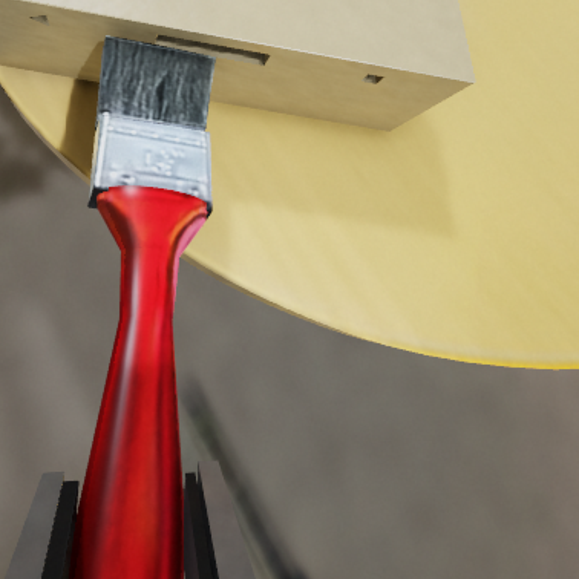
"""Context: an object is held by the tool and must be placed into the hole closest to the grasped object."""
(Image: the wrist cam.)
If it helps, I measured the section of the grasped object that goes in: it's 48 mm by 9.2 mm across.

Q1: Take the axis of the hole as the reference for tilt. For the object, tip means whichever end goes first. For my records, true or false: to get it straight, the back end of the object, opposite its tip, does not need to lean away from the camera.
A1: False

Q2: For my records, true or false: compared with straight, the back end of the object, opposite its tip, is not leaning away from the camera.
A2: True

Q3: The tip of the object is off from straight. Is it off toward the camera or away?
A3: away

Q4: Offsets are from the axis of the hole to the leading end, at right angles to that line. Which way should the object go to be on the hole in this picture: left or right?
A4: right

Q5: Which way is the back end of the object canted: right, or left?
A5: It's canted right.

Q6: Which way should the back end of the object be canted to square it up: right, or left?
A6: It should be canted left.

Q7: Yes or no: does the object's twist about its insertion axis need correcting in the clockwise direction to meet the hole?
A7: No

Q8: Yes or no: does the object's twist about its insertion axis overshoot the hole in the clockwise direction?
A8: Yes

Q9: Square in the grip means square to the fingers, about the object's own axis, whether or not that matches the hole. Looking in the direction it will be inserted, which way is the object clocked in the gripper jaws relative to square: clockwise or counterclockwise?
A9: Clockwise
